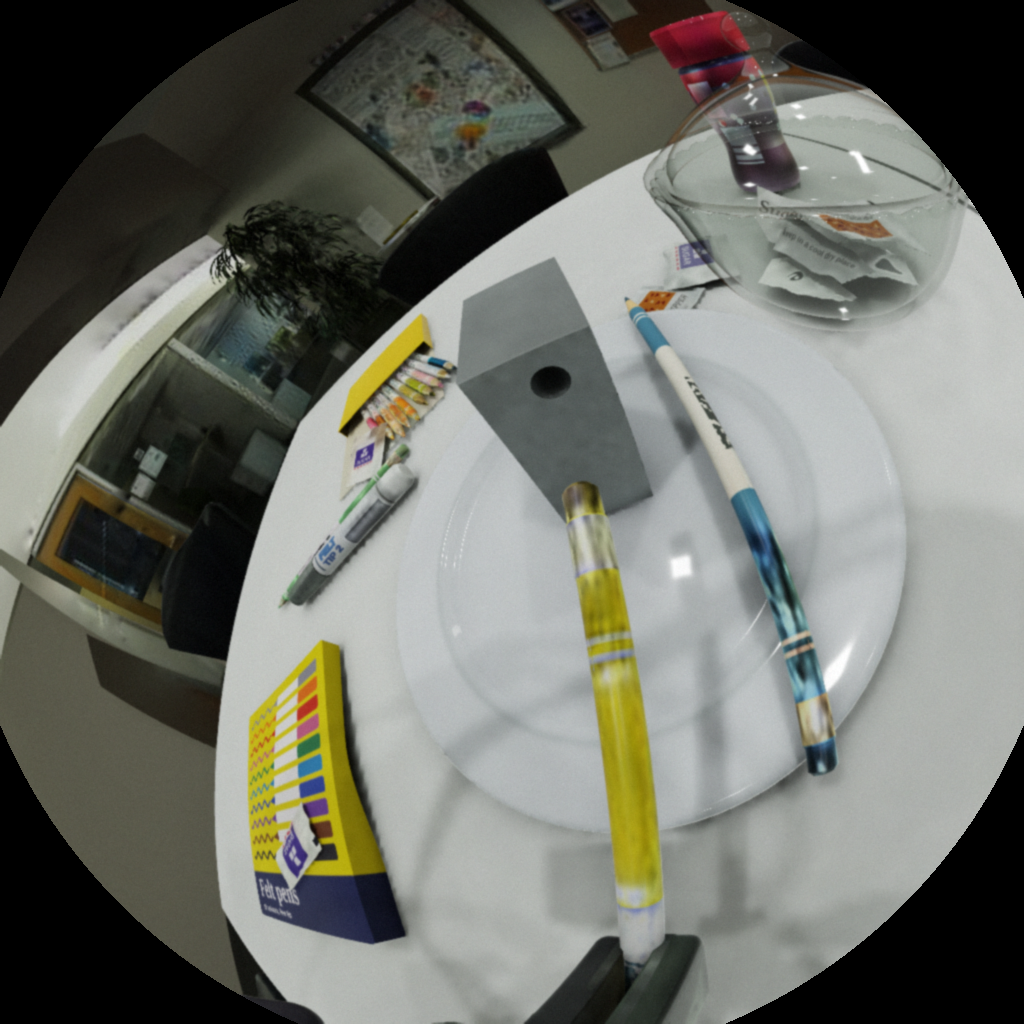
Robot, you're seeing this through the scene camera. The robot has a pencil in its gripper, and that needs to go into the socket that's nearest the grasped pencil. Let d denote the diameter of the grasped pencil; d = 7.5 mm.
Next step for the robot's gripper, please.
Tilt the pencil's back end 7° toward the camera, pivoting on its leading end. Move the pencil 0.0009 m left and 0.0054 m toward the camera. Then slide it straight in.
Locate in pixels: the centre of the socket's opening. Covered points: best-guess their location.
(550, 383)
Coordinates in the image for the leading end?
(579, 489)
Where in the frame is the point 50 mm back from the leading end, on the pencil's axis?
(629, 780)
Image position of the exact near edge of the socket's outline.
(546, 366)
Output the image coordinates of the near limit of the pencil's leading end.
(577, 479)
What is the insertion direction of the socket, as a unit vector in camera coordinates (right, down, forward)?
[-0.06, -0.82, 0.57]
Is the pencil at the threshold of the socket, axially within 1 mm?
No
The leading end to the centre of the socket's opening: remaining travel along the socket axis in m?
0.0254 m
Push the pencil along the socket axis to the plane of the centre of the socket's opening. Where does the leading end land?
(559, 400)
